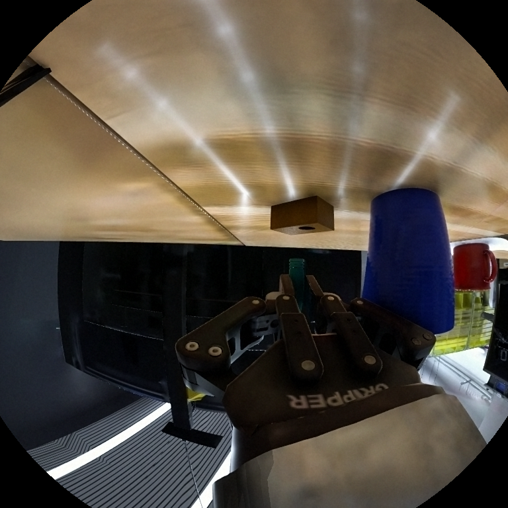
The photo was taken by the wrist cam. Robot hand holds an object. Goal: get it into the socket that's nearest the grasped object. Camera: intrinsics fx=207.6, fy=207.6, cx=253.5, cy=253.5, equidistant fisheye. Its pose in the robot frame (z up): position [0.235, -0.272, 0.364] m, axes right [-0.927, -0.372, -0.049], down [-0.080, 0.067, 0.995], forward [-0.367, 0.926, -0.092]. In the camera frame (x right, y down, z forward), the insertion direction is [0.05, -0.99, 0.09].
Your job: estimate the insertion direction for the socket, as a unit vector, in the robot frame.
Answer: [0.00, 0.00, -1.00]
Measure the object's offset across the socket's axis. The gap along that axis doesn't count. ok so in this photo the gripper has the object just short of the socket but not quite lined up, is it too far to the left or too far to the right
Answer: too far to the left
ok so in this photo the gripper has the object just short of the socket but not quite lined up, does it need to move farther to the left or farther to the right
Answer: farther to the right
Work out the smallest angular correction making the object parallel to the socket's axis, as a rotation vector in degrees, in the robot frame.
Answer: [-3, -1, 0]
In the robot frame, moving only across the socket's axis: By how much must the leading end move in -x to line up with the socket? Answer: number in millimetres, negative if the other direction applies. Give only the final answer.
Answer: 5.8
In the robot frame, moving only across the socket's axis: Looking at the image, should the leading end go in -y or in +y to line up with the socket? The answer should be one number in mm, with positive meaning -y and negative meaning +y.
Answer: 4.5
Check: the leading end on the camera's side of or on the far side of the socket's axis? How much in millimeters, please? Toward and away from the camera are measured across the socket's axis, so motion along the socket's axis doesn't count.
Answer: Can't tell exactly from this view: probably between 12.0 mm to the camera's side and 4.0 mm to the far side. I'd look again from closer, or from another side.
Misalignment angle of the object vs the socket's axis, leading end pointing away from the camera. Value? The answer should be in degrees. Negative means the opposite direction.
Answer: 3
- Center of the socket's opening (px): [307, 228]
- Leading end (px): [297, 259]
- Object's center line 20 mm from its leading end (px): [296, 283]
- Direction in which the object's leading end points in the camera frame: [0.05, -0.99, 0.15]
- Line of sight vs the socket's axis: 77 degrees
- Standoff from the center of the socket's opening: 25.8 mm
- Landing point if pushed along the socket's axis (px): [298, 228]
